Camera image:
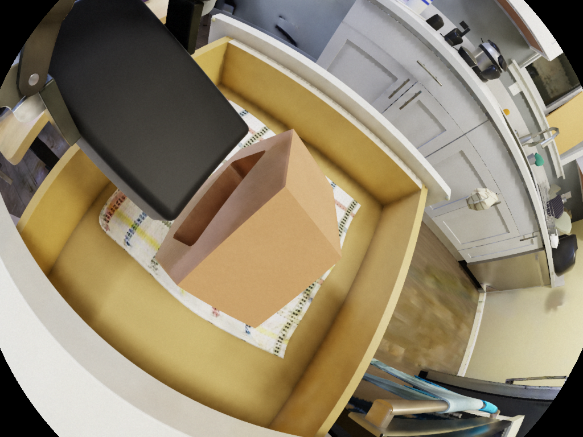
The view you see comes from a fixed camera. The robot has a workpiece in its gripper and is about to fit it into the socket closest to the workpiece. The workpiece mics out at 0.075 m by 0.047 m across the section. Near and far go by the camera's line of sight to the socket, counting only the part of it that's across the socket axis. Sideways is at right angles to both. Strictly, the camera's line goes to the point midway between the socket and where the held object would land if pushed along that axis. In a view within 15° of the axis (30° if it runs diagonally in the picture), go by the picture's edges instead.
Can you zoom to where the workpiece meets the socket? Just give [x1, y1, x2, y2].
[20, 0, 350, 330]
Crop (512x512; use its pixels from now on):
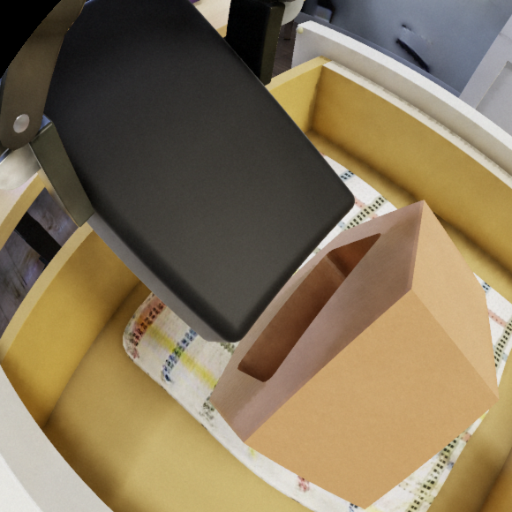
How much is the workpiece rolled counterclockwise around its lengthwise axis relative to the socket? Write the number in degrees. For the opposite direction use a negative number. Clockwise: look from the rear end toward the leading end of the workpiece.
3
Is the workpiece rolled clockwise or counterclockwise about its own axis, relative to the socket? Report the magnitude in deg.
3° counterclockwise
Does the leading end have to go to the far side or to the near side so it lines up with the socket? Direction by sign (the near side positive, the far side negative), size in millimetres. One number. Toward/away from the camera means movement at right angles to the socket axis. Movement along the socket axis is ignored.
-1.8
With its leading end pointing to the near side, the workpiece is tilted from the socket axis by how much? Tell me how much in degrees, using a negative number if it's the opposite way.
-1
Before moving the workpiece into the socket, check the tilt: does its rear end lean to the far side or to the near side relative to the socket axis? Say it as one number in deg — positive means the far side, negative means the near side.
-1
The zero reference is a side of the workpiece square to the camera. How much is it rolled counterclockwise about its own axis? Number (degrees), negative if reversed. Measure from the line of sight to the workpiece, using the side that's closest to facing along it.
23
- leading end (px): [280, 273]
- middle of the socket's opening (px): [303, 301]
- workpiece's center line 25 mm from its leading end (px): [238, 228]
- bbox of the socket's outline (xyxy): [235, 231, 385, 384]
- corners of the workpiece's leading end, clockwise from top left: [307, 229], [360, 202], [240, 346], [212, 343]
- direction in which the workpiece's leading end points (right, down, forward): [0.54, 0.62, 0.57]
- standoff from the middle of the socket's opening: 15.9 mm
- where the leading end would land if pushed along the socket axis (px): [306, 299]
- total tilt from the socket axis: 1°
